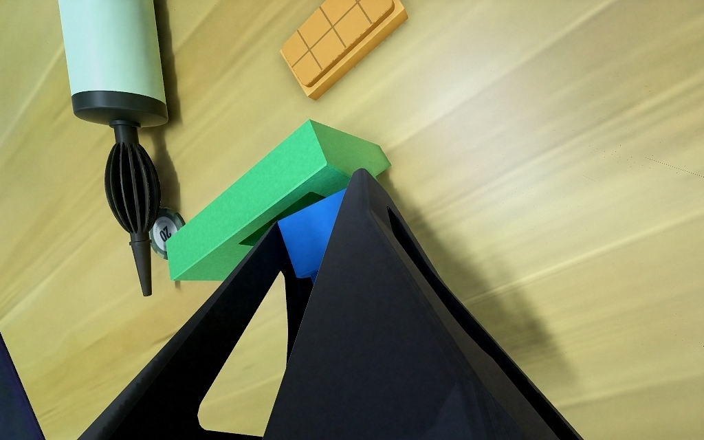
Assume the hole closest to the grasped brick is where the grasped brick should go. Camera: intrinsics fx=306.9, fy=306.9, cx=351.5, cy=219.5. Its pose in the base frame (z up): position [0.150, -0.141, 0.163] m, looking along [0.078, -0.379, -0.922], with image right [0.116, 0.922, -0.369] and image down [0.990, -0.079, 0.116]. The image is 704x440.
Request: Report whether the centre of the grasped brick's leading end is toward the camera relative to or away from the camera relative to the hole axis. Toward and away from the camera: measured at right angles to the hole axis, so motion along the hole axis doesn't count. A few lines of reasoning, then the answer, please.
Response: Leading end at (328, 205), hole at (292, 224)
Gap along the axis ≈ 4.0 mm
Pushed straight in, it lands at (324, 196)
Its miss has a component of 16.1 px toward the camera
Scale that way ≈ 1.31 px/mm
Offset = 16.1 / 1.31 = 12.3 mm
Answer: Toward
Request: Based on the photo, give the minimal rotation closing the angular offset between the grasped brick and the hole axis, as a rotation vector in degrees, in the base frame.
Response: [2, -7, 3]
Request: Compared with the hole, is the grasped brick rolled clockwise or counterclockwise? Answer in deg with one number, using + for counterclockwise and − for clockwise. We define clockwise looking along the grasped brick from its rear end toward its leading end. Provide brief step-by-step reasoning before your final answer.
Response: Across its leading end, its midline runs from (287, 225) to (370, 185)
Matched to the hole, that would run from (293, 226) to (366, 182)
So it's rolled about 15° clockwise
Answer: -15
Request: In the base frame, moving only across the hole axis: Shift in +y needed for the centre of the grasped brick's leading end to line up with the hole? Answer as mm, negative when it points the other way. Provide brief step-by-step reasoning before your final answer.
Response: Move right ≈ -14.0 mm, along [-0.21, 0.84, -0.50]
Move away from the camera ≈ 12.3 mm, along [0.48, -0.36, -0.80]
y: -14.0 × 0.84 + 12.3 × -0.36 = -16.2 mm
Answer: -16.2
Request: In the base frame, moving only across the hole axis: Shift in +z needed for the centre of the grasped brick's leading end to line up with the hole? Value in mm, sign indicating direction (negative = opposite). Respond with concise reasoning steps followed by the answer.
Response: Move right ≈ -14.0 mm, along [-0.21, 0.84, -0.50]
Move away from the camera ≈ 12.3 mm, along [0.48, -0.36, -0.80]
z: -14.0 × -0.5 + 12.3 × -0.8 = -2.8 mm
Answer: -2.8
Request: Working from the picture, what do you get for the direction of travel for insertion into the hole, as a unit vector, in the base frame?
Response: [-0.85, -0.40, -0.33]
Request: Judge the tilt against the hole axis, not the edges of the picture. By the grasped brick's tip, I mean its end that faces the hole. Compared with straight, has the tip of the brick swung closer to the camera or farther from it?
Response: closer
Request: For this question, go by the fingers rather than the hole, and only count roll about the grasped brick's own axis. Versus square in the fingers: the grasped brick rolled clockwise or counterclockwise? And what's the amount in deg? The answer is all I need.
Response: 15° clockwise
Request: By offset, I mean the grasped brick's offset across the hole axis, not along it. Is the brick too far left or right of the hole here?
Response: right
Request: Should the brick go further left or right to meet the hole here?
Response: left
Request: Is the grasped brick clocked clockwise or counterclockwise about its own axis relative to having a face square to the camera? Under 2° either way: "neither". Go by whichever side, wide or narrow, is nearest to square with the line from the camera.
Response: Counterclockwise
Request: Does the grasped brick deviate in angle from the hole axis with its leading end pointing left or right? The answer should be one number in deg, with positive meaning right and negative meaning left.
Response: -1
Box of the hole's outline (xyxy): [237, 191, 344, 249]
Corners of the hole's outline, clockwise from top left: (237, 244), (310, 191), (344, 204), (277, 249)
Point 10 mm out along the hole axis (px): (299, 248)
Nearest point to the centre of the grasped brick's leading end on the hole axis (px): (294, 233)
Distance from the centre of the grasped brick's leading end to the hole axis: 18.6 mm
